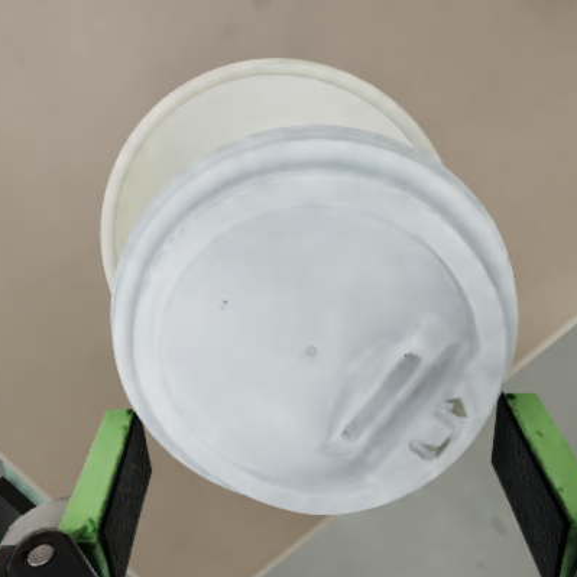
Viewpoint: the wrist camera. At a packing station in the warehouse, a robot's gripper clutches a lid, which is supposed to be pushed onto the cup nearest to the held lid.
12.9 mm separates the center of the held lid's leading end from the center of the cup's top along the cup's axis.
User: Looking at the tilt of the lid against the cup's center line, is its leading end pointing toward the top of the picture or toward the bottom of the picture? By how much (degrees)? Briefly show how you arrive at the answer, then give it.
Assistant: Leading end at (308, 329)
10 mm back along its center line: (310, 349)
If it were straight, that would be at (310, 343)
The difference has a component of 6.4 px toward the bottom of the picture
At about 4.4 px/mm, that's 6.4 / 4.4 = 1.5 mm
Its rear end leans asin(1.5 / 10) = 9° that way, so its leading end points toward the top of the picture
Answer: 9 deg up
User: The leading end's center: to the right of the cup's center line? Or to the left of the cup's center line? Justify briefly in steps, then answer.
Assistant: Leading end at (308, 329), cup at (276, 247)
Gap along the axis ≈ 12.9 mm
Pushed straight on, it lands at (307, 314)
Its miss has a component of 32.4 px to the right
Scale that way ≈ 4.01 px/mm
Offset = 32.4 / 4.01 = 8.1 mm
Answer: right
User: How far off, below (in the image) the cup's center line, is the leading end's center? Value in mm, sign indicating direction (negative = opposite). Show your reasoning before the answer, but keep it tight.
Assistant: Leading end at (308, 329), cup at (276, 247)
Gap along the axis ≈ 12.9 mm
Pushed straight on, it lands at (307, 314)
Its miss has a component of 66.1 px toward the bottom of the picture
Scale that way ≈ 3.9 px/mm
Offset = 66.1 / 3.9 = 16.9 mm
Answer: 16.9
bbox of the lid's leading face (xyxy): [111, 126, 515, 488]
